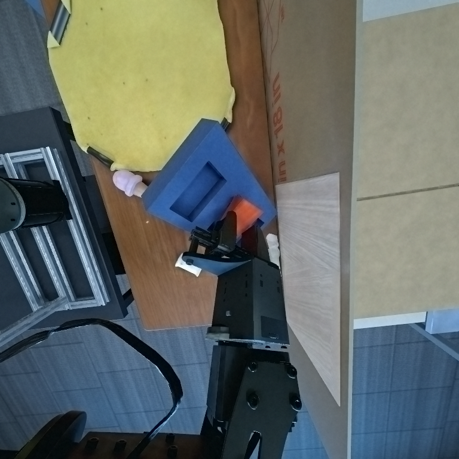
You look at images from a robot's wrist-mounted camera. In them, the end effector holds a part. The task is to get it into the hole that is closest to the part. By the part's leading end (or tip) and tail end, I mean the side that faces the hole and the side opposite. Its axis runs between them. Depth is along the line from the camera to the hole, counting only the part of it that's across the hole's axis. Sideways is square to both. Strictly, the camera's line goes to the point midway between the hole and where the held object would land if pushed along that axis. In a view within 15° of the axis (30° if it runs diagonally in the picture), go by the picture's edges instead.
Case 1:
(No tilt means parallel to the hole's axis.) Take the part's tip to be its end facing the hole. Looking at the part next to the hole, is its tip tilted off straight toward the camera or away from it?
Its tip is tilted off away from the camera.
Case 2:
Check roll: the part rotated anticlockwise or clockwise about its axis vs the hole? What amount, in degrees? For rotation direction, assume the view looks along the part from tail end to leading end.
Anticlockwise, 10.3 deg
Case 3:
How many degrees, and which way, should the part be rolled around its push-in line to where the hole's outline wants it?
10.3° clockwise.
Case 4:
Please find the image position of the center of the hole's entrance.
[228, 217]
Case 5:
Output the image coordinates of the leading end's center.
[232, 221]
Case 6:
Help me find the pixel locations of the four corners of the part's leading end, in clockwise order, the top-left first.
[235, 194], [253, 206], [229, 244], [210, 235]
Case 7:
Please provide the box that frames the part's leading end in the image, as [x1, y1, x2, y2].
[210, 194, 253, 244]
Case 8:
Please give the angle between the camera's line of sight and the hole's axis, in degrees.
45.9 deg
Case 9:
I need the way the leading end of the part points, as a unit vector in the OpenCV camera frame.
[-0.28, -0.36, 0.89]
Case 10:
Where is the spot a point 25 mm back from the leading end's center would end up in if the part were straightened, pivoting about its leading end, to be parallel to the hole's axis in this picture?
[244, 232]
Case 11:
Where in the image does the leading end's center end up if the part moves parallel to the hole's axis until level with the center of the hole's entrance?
[229, 217]
